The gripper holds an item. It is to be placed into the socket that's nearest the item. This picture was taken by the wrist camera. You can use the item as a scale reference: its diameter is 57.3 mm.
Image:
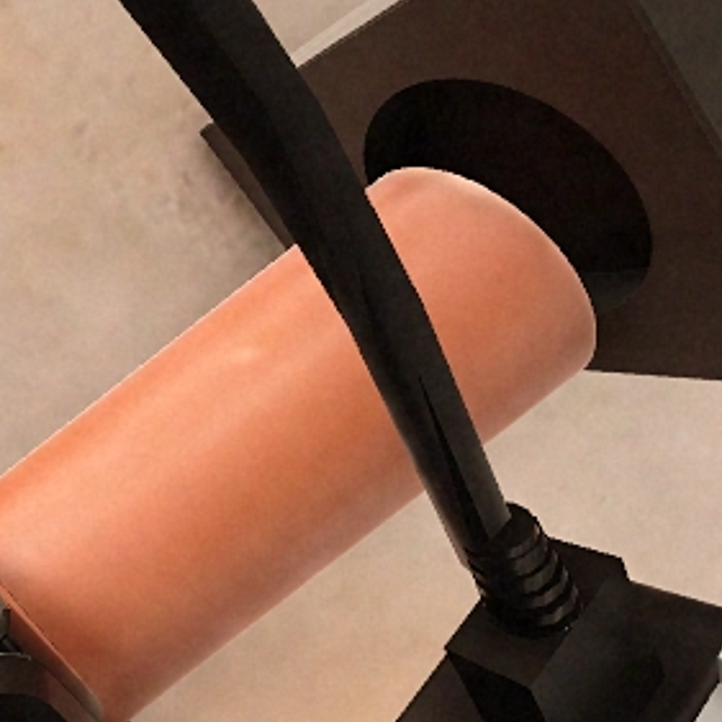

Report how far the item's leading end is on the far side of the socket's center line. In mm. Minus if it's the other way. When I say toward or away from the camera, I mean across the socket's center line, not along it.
+11
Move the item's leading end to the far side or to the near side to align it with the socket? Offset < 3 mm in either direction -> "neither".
near side
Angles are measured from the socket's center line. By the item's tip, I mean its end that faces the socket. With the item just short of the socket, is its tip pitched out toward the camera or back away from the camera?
Out toward the camera
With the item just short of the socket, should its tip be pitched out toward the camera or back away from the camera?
Back away from the camera
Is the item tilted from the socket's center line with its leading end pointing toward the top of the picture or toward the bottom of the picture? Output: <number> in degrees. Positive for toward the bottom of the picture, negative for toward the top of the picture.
+4
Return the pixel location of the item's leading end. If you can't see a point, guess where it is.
(468, 276)
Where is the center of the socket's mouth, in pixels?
(486, 208)
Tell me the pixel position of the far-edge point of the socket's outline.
(427, 267)
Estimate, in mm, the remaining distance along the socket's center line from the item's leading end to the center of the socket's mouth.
7 mm
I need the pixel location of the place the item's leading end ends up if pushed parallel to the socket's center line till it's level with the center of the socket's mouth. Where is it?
(492, 254)
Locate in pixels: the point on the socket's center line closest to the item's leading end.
(461, 231)
